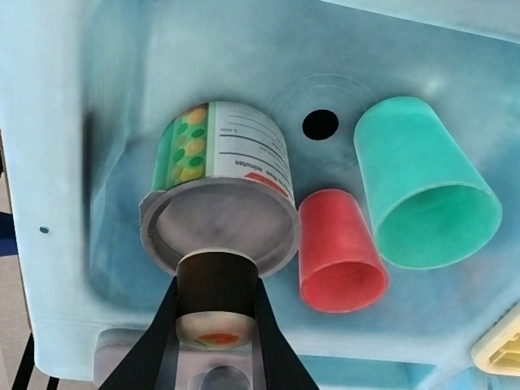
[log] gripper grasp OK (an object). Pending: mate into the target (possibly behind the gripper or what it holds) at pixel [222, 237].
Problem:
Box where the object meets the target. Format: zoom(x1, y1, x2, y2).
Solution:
zoom(100, 70, 420, 390)
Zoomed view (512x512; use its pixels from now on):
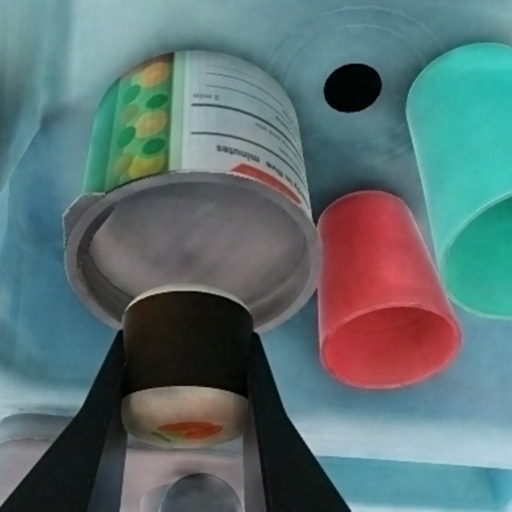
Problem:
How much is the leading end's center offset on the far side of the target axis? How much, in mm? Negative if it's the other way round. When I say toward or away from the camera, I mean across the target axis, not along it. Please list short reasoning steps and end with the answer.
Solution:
Leading end at (188, 306), target at (196, 268)
Gap along the axis ≈ 9.0 mm
Pushed straight in, it lands at (189, 280)
Its miss has a component of 11.5 px away from the camera
Scale that way ≈ 2.57 px/mm
Offset = 11.5 / 2.57 = 4.5 mm
Final answer: 4.5
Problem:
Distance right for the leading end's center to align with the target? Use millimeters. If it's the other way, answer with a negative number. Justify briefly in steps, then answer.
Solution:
Leading end at (188, 306), target at (196, 268)
Gap along the axis ≈ 9.0 mm
Pushed straight in, it lands at (189, 280)
Its miss has a component of 6.6 px left
Scale that way ≈ 3.83 px/mm
Offset = 6.6 / 3.83 = 1.7 mm
Final answer: 1.7
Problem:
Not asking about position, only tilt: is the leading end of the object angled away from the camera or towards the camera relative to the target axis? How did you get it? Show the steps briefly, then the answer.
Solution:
Leading end at (188, 306)
30 mm back along its center line: (186, 424)
If it were straight, that would be at (187, 409)
The difference has a component of 18.4 px away from the camera
At about 2.39 px/mm, that's 18.4 / 2.39 = 7.7 mm
Its back end leans asin(7.7 / 30) = 15° that way, so its leading end points towards the camera
Final answer: towards
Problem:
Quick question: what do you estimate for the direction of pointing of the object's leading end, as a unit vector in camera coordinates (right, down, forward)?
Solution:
[-0.03, -0.84, 0.54]
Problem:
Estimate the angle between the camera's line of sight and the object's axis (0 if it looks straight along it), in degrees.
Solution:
65°
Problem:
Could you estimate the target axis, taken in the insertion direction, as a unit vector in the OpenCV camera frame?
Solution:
[-0.05, -0.67, 0.74]
